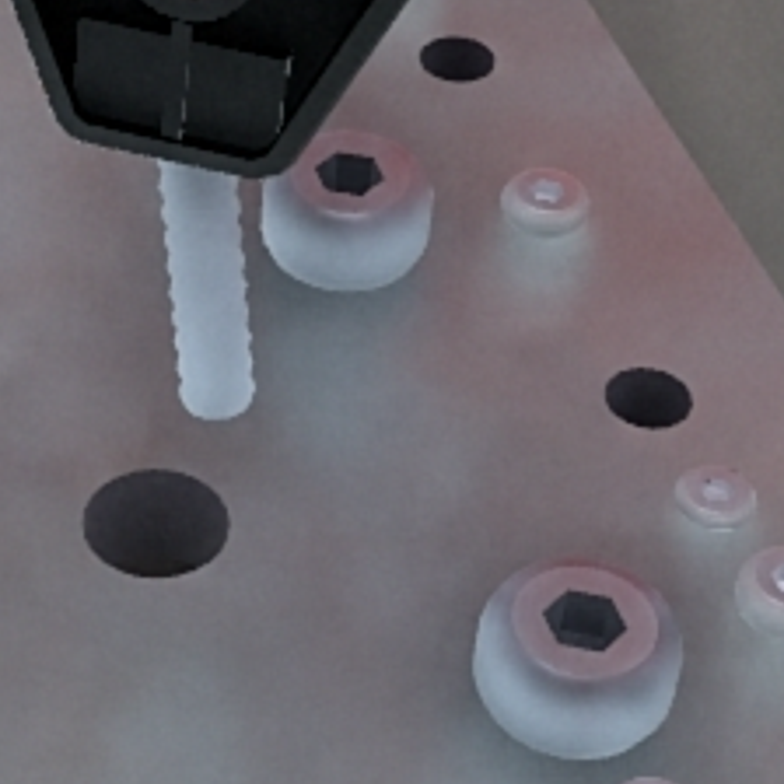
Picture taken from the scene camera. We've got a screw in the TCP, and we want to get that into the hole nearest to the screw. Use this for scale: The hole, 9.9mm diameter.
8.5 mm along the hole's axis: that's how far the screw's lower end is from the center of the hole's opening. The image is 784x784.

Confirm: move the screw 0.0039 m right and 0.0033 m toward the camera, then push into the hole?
Not yet. That move goes the wrong way. Tilt the screw's top 6° right and 11° toward the camera, pivoting on its bottom. Shift the screw 0.0039 m left and 0.0033 m toward the camera. Then slide it straight in.

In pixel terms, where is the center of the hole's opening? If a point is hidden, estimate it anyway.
(155, 522)

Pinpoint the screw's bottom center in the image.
(218, 400)

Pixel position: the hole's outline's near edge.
(153, 578)

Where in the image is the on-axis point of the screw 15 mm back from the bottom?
(200, 201)

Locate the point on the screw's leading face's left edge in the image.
(180, 402)

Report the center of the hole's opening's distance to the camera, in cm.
16.7 cm

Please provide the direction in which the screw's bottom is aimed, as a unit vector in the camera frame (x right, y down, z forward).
[0.10, 0.82, 0.57]

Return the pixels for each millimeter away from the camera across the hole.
10.9

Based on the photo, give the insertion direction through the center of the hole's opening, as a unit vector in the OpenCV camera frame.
[0.01, 0.69, 0.72]

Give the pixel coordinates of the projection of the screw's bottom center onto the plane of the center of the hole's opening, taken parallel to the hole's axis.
(214, 489)

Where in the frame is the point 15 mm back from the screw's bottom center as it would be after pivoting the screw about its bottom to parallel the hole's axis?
(225, 227)

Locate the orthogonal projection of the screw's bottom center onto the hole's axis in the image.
(157, 434)
